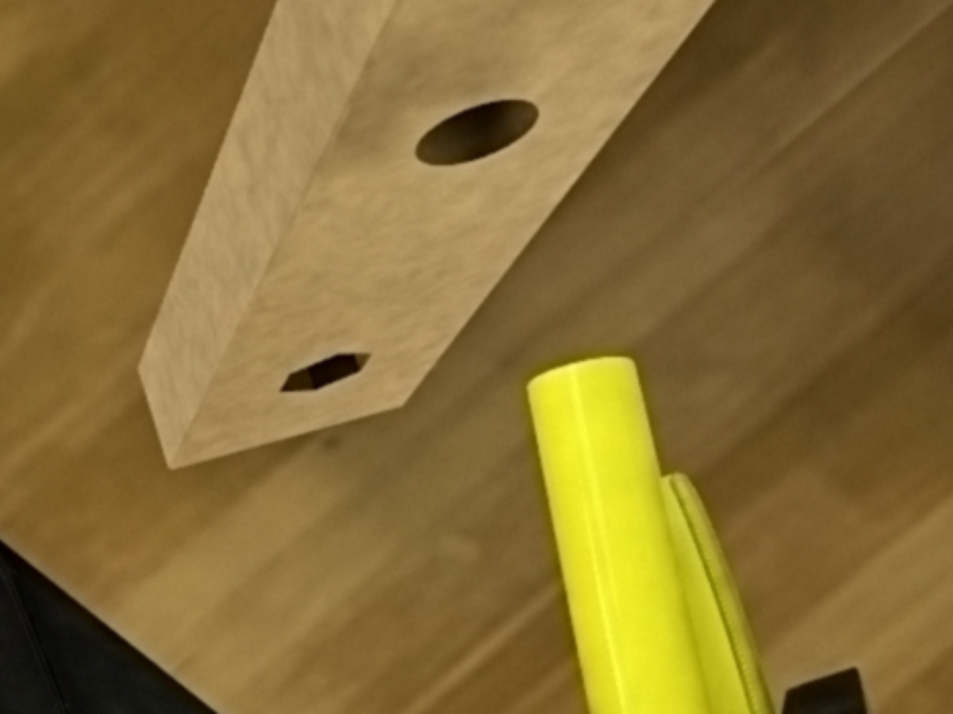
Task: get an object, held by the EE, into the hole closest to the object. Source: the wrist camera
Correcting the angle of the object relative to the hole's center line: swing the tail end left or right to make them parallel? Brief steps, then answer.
Leading end at (580, 372)
30 mm back along its center line: (650, 684)
If it were straight, that would be at (699, 666)
The difference has a component of 52.5 px left
At about 11.09 px/mm, that's 52.5 / 11.09 = 4.7 mm
Its tail end leans asin(4.7 / 30) = 9° that way, so its leading end points right
Final answer: Right
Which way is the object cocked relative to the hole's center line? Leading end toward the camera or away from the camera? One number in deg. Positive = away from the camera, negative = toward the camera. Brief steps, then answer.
If it were straight, the object would be seen about 77° from end-on
It's seen about 77° from end-on
Its tail end leans 77 - 77 = 0°
Final answer: 0
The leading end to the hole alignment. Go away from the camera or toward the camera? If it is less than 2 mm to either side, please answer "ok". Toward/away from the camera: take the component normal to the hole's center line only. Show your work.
Leading end at (580, 372), hole at (477, 133)
Gap along the axis ≈ 31.0 mm
Pushed straight in, it lands at (471, 104)
Its miss has a component of 29.1 px toward the camera
Scale that way ≈ 3.78 px/mm
Offset = 29.1 / 3.78 = 7.7 mm
Final answer: Away
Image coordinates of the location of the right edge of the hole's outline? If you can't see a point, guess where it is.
(538, 110)
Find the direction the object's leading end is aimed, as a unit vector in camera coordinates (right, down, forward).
[-0.26, -0.91, 0.31]
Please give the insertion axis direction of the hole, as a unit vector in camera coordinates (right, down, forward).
[-0.41, -0.86, 0.29]
